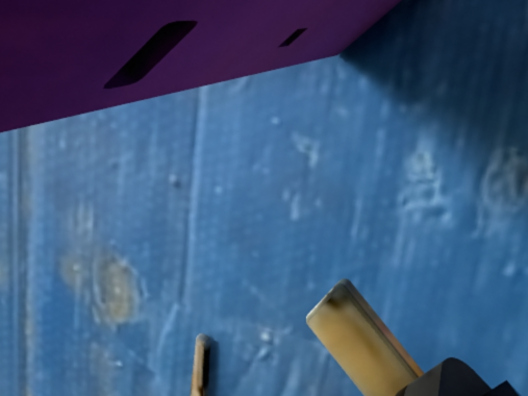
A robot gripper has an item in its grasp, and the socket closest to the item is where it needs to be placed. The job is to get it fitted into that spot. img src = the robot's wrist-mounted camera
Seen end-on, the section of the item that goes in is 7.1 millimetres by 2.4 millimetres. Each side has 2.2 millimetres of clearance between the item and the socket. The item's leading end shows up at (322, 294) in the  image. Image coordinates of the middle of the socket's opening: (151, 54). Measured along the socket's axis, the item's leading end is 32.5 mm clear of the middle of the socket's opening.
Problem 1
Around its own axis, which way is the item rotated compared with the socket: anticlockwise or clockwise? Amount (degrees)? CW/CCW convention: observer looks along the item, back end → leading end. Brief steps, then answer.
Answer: Across its leading end, its midline runs from (301, 311) to (343, 277)
Matched to the socket, that would run from (301, 310) to (343, 277)
So it's rolled about 2° clockwise
Answer: 2° clockwise

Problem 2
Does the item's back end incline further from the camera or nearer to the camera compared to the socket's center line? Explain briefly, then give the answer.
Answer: Leading end at (322, 294)
10 mm back along its center line: (376, 362)
If it were straight, that would be at (375, 361)
The difference has a component of 2.2 px nearer to the camera
At about 2.33 px/mm, that's 2.2 / 2.33 = 0.9 mm
Its back end leans asin(0.9 / 10) = 5° that way, so its leading end points further from the camera
Answer: nearer

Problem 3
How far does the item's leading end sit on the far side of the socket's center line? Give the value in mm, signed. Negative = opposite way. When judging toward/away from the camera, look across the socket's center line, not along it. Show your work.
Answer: Leading end at (322, 294), socket at (151, 54)
Gap along the axis ≈ 32.5 mm
Pushed straight in, it lands at (141, 68)
Its miss has a component of 5.8 px further from the camera
Scale that way ≈ 2.83 px/mm
Offset = 5.8 / 2.83 = 2.0 mm
Answer: 2.0
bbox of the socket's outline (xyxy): [98, 20, 201, 90]
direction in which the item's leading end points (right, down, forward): [-0.63, -0.78, 0.02]
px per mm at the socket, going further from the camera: 2.9
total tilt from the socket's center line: 5°
